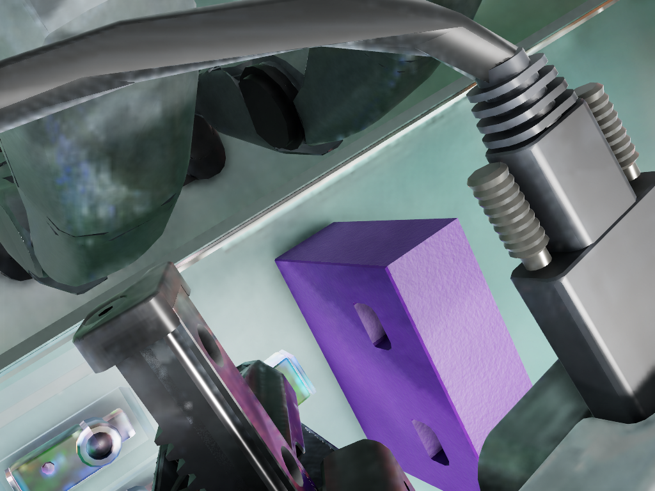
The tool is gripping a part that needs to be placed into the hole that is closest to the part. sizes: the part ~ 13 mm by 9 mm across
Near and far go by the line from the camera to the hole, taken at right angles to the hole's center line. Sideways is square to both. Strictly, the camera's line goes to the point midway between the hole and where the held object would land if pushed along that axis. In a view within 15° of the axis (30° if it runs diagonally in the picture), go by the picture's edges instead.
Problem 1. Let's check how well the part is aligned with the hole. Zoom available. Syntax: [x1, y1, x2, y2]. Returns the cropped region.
[240, 260, 410, 430]
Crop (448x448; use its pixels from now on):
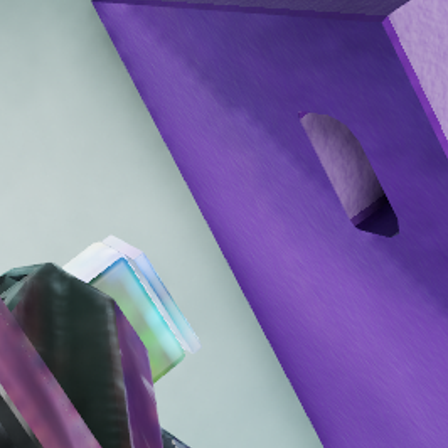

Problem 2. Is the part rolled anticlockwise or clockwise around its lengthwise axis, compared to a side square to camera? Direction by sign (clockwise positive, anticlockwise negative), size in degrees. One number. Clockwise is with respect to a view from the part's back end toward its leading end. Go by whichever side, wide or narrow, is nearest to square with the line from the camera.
25

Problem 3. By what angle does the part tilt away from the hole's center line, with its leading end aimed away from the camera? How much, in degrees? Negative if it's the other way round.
-5

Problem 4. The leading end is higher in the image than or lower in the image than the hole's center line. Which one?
higher

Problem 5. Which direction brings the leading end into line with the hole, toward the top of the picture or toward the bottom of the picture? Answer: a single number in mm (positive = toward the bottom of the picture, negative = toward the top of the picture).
2.0

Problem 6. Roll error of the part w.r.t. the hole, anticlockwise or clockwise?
clockwise

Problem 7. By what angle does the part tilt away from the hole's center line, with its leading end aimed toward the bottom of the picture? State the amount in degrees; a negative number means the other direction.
-3

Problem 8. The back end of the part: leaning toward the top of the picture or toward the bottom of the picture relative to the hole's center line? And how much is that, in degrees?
down, 3°

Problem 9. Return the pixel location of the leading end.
x=157, y=289

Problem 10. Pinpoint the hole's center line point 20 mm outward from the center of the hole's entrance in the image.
x=196, y=287

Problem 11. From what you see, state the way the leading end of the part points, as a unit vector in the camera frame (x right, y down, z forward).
[0.76, -0.56, 0.32]

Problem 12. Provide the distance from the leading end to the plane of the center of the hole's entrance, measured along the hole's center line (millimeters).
23.6 mm

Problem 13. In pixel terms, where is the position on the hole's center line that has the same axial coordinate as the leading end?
x=167, y=308

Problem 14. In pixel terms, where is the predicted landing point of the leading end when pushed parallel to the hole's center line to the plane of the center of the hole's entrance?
x=342, y=157
